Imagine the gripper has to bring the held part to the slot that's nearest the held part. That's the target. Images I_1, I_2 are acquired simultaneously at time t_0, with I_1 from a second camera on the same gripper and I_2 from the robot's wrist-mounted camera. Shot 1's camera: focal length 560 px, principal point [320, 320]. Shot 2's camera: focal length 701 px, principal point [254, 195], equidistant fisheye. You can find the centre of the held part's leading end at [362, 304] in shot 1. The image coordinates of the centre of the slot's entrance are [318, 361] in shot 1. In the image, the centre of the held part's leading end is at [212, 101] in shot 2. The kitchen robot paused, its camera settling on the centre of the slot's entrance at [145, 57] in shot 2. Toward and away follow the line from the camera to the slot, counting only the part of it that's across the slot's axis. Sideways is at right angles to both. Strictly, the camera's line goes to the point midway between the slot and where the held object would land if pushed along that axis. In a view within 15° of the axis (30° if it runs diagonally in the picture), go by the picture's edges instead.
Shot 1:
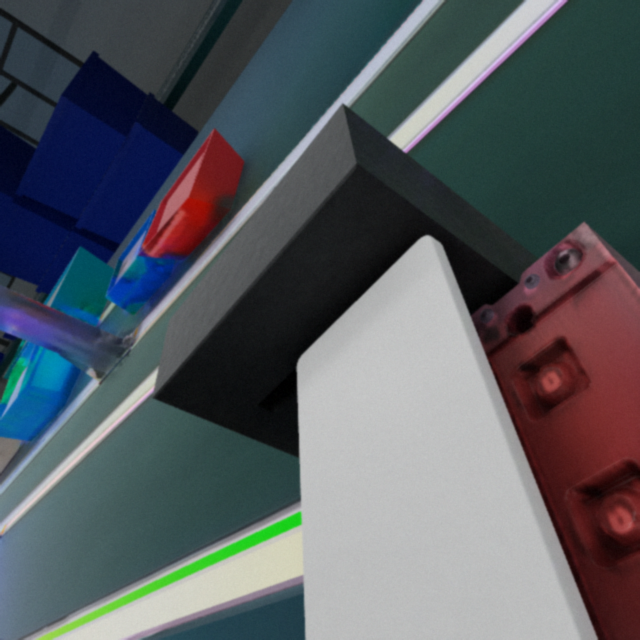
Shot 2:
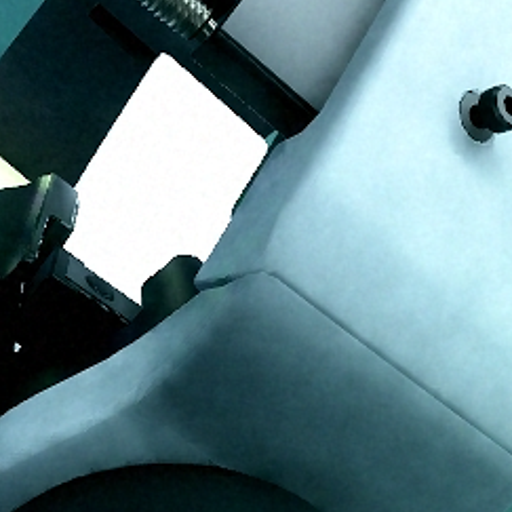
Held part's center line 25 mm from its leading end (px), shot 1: [374, 369]
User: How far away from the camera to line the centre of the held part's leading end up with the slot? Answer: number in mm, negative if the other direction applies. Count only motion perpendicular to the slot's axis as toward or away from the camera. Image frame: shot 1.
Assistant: 28.5
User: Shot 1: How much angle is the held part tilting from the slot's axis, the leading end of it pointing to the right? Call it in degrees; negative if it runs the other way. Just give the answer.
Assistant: 0.1
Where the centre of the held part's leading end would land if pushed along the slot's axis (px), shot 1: [359, 286]
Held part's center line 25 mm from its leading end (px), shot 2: [200, 131]
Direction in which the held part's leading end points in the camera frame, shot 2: [0.13, -0.55, 0.83]
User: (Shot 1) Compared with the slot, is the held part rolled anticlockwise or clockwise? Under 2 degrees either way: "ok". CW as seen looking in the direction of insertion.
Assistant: ok
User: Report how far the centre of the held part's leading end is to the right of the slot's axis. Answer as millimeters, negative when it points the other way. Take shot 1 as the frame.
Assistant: 15.0
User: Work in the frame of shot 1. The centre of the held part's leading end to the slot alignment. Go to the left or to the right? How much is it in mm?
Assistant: 15.0 mm left
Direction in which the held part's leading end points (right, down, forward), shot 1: [-0.05, -0.66, 0.75]
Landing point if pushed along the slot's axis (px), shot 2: [216, 93]
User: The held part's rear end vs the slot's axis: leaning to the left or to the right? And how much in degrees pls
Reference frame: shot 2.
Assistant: 0.3 degrees right
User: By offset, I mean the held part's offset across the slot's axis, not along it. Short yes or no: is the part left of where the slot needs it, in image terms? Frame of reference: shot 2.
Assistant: No
